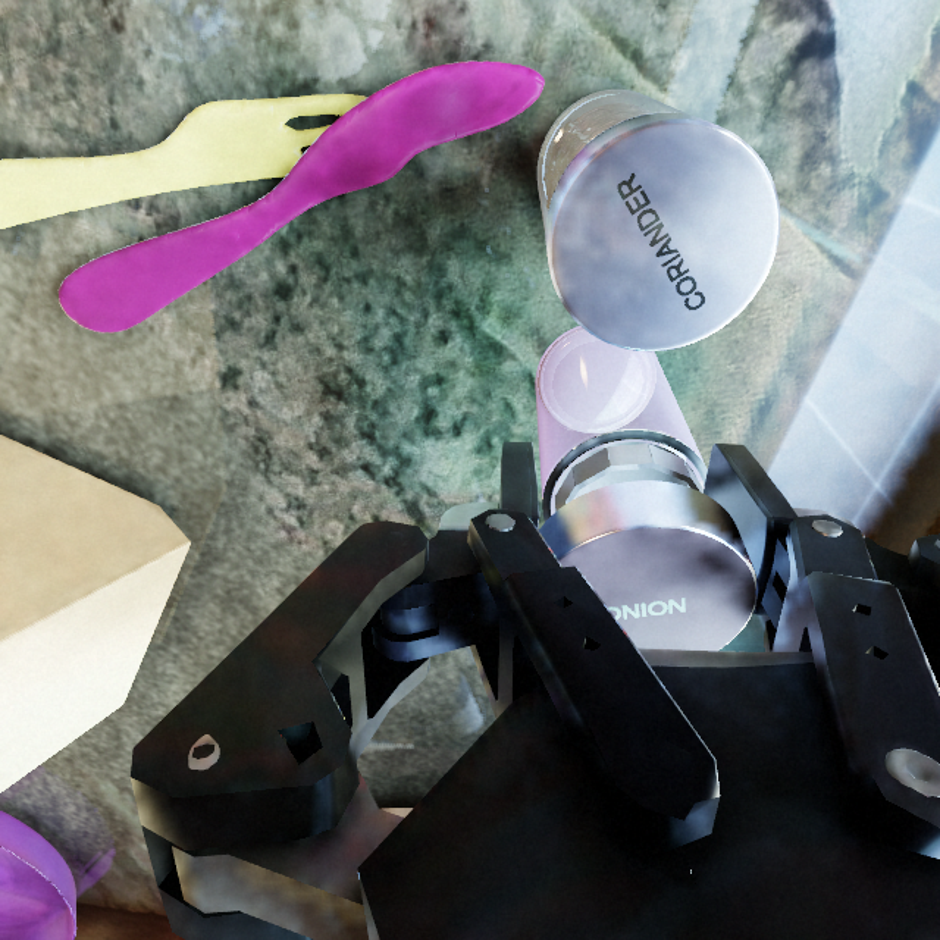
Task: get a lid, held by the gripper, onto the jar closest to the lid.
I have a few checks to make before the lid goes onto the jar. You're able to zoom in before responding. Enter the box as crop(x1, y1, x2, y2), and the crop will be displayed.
crop(360, 390, 800, 830)
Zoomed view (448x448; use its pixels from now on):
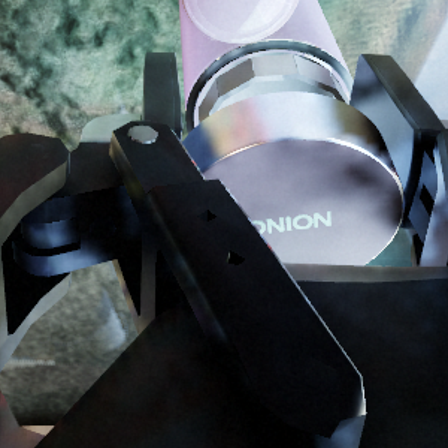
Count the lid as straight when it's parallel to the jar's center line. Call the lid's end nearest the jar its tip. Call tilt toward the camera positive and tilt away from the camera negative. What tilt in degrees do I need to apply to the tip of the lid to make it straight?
-6°
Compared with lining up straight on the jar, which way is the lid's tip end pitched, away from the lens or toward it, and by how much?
Toward the lens, 6°
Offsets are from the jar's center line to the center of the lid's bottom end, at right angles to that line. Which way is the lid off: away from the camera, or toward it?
toward
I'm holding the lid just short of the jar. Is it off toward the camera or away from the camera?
It's off toward the camera.
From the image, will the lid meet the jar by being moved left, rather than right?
No
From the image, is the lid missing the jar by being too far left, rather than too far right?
Yes
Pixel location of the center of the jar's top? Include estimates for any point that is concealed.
(277, 140)
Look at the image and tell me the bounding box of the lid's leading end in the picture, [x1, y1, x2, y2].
[171, 91, 387, 244]
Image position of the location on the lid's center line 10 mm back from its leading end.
(285, 212)
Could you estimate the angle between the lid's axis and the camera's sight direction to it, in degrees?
46°
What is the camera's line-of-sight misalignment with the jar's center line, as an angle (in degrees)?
37°
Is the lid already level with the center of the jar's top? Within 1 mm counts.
No
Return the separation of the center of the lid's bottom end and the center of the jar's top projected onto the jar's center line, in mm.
25 mm
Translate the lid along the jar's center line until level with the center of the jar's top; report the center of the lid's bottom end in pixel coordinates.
(261, 106)
